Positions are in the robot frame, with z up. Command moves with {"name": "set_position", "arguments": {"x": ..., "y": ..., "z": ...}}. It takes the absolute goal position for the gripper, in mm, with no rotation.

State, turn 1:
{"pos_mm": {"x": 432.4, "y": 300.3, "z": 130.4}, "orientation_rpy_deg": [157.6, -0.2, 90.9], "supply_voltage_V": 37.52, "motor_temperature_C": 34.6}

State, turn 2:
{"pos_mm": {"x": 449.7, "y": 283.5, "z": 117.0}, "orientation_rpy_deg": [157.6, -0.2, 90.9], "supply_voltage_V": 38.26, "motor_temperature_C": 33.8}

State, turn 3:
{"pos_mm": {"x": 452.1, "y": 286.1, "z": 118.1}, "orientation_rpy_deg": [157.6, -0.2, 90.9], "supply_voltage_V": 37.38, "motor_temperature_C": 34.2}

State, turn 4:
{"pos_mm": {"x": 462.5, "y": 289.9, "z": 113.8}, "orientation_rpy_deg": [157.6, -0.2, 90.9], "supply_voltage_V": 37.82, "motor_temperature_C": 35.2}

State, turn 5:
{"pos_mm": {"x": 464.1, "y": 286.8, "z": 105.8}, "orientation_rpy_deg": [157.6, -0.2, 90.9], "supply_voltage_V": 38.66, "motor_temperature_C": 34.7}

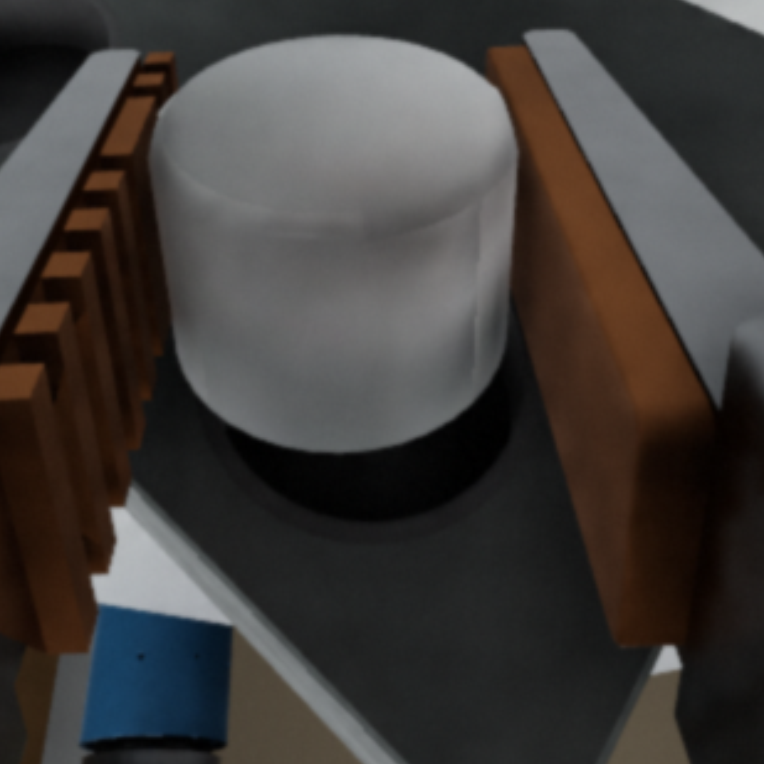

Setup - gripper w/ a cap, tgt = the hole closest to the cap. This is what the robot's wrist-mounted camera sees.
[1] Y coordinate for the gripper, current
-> 286.8
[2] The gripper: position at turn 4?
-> {"x": 462.5, "y": 289.9, "z": 113.8}
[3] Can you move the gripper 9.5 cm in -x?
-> {"name": "set_position", "arguments": {"x": 369.1, "y": 286.8, "z": 105.8}}
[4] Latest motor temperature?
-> 34.7 C
